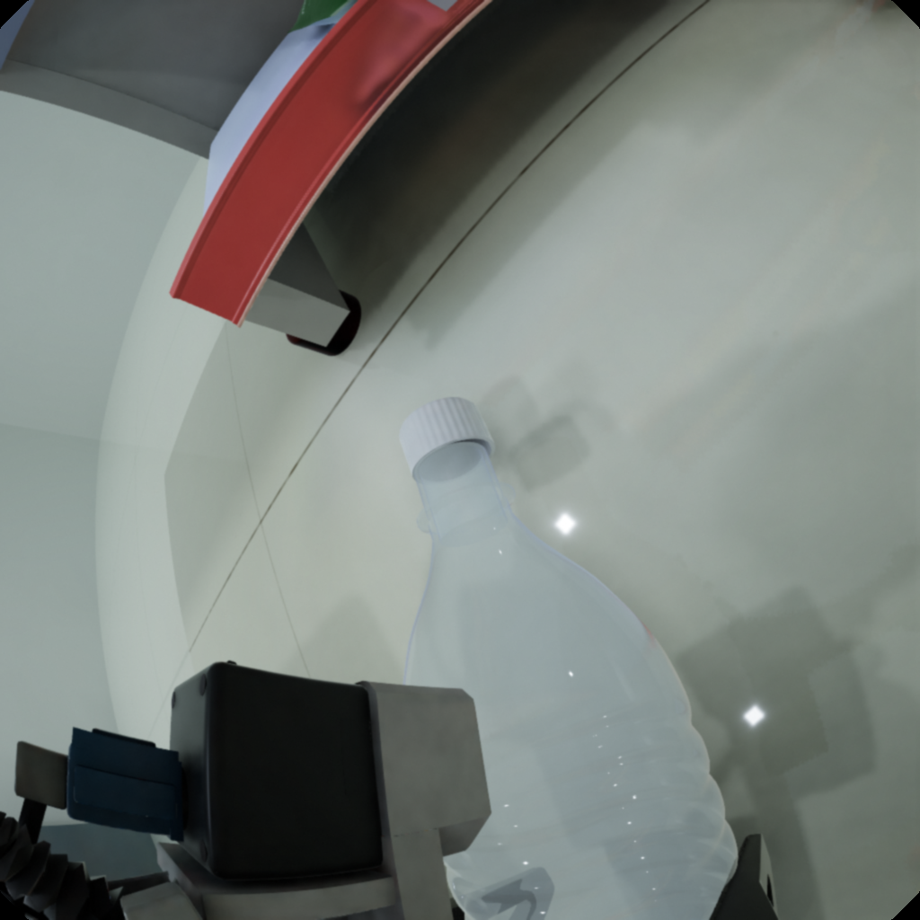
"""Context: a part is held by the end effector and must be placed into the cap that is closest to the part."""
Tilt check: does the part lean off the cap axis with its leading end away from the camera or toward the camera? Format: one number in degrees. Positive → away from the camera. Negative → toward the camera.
+3
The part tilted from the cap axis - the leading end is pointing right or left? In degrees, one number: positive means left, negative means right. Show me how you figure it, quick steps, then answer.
Leading end at (450, 464)
50 mm back along its center line: (501, 608)
If it were straight, that would be at (508, 606)
The difference has a component of 7.3 px left
At about 3.45 px/mm, that's 7.3 / 3.45 = 2.1 mm
Its back end leans asin(2.1 / 50) = 2° that way, so its leading end points right
=> -2
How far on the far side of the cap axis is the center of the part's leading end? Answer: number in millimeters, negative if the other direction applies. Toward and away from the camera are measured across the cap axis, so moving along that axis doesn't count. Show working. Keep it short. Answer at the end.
Leading end at (450, 464), cap at (454, 462)
Gap along the axis ≈ 1.9 mm
Pushed straight in, it lands at (448, 459)
Its miss has a component of 4.6 px toward the camera
Scale that way ≈ 1.3 px/mm
Offset = 4.6 / 1.3 = 3.5 mm
=> -3.5
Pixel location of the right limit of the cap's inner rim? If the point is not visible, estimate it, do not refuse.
(491, 447)
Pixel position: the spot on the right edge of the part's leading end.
(486, 451)
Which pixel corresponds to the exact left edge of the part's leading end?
(415, 477)
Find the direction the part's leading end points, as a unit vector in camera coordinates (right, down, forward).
[-0.30, -0.83, 0.48]
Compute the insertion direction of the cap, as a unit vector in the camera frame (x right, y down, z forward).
[-0.35, -0.83, 0.43]
